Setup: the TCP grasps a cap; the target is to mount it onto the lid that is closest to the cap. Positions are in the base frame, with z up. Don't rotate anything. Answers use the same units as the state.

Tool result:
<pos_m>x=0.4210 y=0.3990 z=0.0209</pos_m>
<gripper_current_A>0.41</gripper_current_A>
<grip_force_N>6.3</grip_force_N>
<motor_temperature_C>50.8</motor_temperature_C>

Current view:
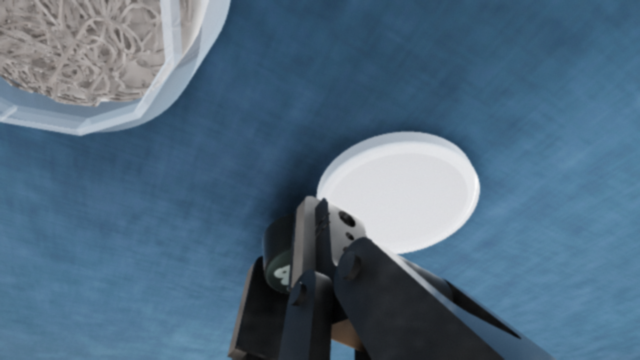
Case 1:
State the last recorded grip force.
6.3 N

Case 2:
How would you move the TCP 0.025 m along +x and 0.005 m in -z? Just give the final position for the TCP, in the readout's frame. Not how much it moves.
x=0.4460 y=0.3990 z=0.0159
